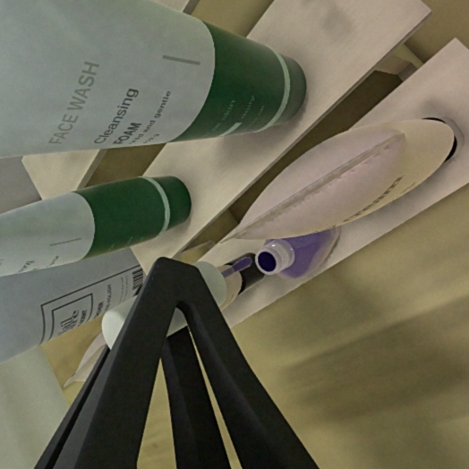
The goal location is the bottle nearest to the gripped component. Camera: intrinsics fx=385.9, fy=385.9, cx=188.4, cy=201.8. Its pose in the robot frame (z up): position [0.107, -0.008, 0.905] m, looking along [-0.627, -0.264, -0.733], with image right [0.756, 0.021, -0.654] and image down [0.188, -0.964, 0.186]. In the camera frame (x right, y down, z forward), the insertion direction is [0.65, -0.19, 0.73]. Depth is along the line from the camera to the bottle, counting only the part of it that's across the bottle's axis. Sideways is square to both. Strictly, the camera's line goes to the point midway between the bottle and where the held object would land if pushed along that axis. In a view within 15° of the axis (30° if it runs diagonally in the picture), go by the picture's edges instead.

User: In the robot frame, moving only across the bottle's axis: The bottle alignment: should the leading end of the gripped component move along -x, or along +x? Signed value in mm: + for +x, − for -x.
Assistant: 0.6
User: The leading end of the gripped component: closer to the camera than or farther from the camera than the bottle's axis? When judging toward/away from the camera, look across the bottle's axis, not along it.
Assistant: Closer
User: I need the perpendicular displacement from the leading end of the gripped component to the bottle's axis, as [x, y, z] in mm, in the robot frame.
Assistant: [0.6, -4.9, 0.0]
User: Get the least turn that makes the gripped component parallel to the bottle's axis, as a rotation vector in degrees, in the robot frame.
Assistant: [0, 0, 0]
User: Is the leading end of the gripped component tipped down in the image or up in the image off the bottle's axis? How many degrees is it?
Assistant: Up, 0.4°
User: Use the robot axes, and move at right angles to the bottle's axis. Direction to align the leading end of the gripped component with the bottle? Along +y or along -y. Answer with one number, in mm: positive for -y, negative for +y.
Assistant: 4.9
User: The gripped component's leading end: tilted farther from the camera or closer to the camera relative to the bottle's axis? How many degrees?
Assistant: 0.0°
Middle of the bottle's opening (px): [266, 261]
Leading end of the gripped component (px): [249, 260]
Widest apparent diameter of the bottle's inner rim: 21 px
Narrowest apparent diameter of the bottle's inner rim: 17 px
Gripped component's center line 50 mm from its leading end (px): [163, 309]
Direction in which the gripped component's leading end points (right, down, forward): [0.65, -0.19, 0.73]
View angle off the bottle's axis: 35.8°
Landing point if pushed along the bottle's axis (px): [266, 251]
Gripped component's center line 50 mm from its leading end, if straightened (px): [162, 308]
